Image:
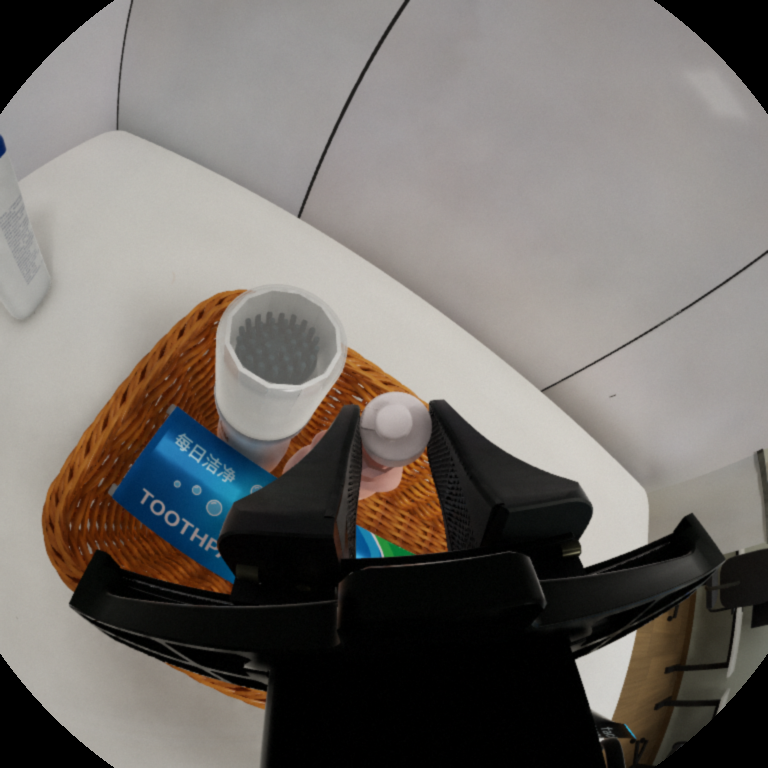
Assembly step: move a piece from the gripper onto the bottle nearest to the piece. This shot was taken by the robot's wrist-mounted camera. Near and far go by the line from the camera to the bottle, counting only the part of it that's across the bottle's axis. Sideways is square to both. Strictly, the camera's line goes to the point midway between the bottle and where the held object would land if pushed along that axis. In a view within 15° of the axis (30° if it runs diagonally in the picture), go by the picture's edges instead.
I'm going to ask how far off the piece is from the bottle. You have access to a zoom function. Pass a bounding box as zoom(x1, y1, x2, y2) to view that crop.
zoom(280, 360, 420, 500)
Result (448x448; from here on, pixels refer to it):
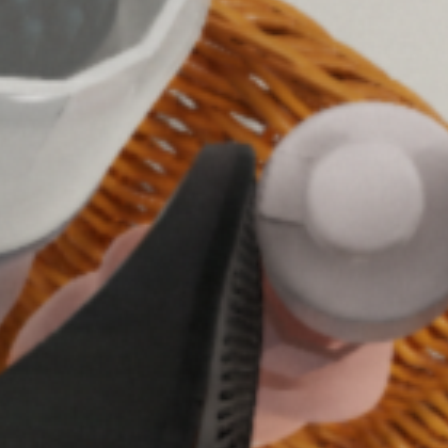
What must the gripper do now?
Swing the piece's rear end 13° toward the bottom of the picture and 24° away from the viewer, pivoting on its leading end. Move the piece 2.0 mm toward the bottom of the picture and 1.6 mm toward the viewer. Then slide it straight on.
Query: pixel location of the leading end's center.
[367, 242]
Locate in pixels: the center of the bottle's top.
[325, 285]
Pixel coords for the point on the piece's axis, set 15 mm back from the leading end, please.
[370, 204]
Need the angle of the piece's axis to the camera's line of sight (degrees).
16°
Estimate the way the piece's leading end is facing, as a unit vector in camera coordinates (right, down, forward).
[0.01, 0.42, 0.91]
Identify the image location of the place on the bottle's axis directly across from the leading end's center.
[366, 262]
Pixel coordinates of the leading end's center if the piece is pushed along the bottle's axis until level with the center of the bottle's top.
[326, 266]
